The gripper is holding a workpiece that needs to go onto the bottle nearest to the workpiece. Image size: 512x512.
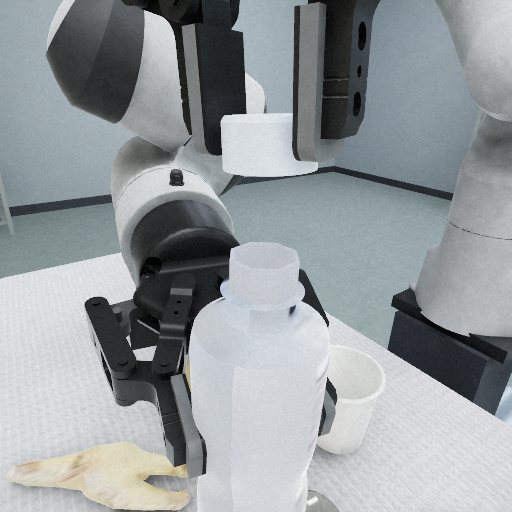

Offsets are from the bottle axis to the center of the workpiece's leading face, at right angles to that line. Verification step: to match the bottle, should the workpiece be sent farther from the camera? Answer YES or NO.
NO
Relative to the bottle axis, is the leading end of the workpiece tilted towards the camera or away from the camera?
towards
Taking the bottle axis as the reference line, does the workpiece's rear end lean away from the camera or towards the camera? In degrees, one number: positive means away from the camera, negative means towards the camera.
+2
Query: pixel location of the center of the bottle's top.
(264, 254)
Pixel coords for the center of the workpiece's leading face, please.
(270, 168)
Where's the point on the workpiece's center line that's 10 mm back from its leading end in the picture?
(270, 136)
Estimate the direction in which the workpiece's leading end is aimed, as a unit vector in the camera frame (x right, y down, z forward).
[0.02, 0.93, 0.38]
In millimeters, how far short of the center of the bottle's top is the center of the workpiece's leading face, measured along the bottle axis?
30.1 mm
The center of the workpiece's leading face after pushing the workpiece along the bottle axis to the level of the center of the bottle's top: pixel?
(266, 251)
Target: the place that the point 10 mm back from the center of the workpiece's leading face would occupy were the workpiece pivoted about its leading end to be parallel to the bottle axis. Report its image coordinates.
(271, 136)
